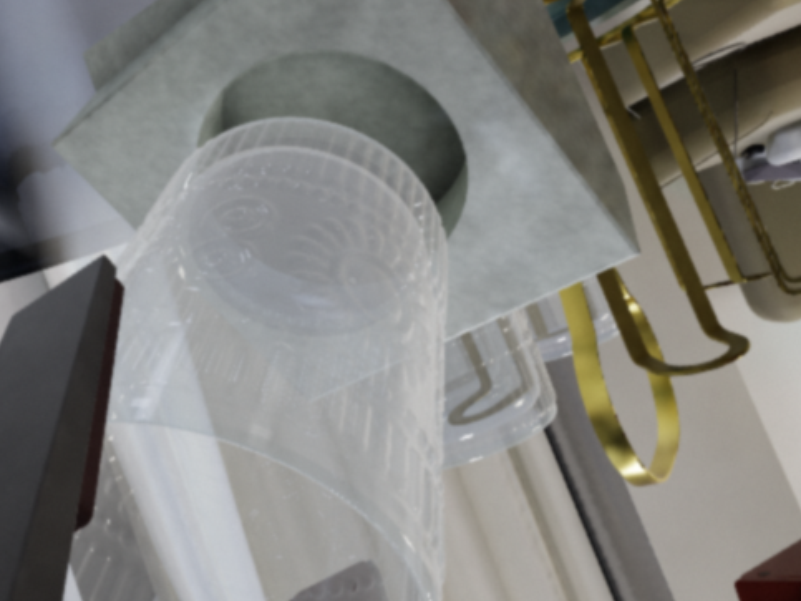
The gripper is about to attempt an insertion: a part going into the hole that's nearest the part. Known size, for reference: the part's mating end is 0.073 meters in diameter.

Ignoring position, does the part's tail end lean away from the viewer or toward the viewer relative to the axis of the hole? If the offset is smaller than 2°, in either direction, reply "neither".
neither
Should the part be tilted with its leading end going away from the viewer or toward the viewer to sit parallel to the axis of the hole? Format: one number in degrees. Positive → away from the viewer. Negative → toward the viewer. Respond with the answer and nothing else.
1
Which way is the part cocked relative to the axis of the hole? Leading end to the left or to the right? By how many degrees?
0°
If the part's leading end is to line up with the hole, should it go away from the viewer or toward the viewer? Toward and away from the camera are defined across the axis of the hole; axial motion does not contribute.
toward
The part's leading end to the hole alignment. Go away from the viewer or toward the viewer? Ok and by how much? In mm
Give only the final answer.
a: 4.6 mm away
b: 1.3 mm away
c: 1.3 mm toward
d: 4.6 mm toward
d
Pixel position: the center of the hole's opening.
x=327, y=177
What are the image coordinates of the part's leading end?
x=304, y=233
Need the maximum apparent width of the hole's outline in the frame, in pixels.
274
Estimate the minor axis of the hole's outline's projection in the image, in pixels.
231
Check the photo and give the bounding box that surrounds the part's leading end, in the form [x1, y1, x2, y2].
[177, 114, 441, 333]
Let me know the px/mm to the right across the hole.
3.7
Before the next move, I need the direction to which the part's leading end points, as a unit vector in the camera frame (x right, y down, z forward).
[0.24, -0.56, 0.79]
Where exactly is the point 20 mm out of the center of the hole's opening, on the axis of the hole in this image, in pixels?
x=314, y=218
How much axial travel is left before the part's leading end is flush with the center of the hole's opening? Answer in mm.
20.9 mm
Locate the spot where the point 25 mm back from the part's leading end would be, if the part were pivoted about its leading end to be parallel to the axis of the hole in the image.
x=284, y=295
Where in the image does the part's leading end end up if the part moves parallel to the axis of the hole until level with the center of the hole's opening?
x=318, y=189
